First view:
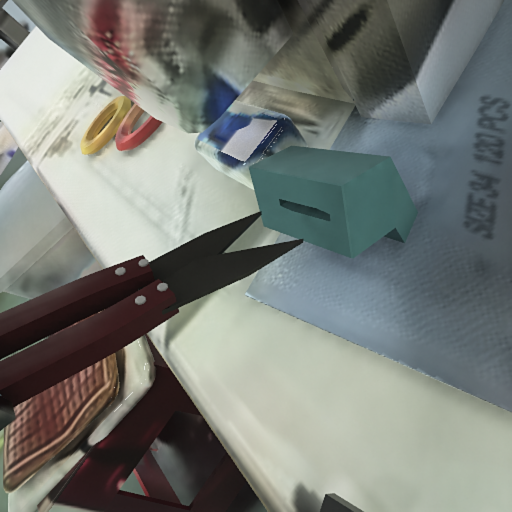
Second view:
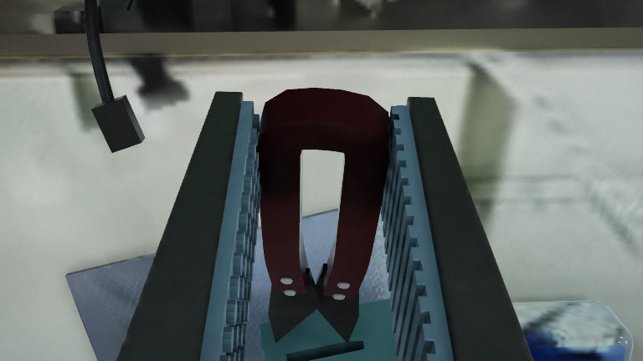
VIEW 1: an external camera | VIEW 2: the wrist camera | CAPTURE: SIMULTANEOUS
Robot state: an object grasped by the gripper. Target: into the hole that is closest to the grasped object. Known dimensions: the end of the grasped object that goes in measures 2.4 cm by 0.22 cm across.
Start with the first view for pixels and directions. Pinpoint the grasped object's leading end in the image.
(281,225)
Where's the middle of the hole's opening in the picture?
(303,209)
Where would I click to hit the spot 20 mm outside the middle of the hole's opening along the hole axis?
(260,235)
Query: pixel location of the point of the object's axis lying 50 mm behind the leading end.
(140,294)
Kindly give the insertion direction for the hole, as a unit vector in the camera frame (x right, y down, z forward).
[0.76, -0.48, 0.44]
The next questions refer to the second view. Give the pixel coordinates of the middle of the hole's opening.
(325,351)
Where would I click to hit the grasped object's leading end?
(312,341)
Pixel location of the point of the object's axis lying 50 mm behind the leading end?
(316,268)
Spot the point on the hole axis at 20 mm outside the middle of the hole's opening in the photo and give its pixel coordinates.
(323,326)
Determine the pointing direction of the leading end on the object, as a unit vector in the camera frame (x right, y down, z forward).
[-0.03, 0.56, 0.83]
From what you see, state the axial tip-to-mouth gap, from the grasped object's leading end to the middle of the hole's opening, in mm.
13.7 mm
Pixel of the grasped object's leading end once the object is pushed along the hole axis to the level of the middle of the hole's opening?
(314,357)
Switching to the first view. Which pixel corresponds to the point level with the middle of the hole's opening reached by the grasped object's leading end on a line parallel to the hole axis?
(310,208)
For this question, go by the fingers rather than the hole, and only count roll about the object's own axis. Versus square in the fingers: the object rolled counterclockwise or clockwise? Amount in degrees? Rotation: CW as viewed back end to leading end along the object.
counterclockwise, 1°
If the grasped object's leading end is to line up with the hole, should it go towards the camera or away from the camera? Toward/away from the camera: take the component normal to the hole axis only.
away
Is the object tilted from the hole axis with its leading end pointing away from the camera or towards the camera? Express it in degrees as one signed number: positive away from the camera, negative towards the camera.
-1
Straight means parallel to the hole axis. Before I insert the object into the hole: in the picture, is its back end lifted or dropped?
Lifted
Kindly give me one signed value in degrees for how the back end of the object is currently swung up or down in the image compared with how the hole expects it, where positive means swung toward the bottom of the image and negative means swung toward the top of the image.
-5°
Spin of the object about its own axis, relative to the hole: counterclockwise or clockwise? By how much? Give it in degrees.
clockwise, 10°
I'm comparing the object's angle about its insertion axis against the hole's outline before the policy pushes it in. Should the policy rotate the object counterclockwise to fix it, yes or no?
Yes.
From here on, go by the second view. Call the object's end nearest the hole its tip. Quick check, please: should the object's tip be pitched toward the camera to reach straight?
Yes
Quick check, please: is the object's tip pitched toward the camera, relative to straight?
No
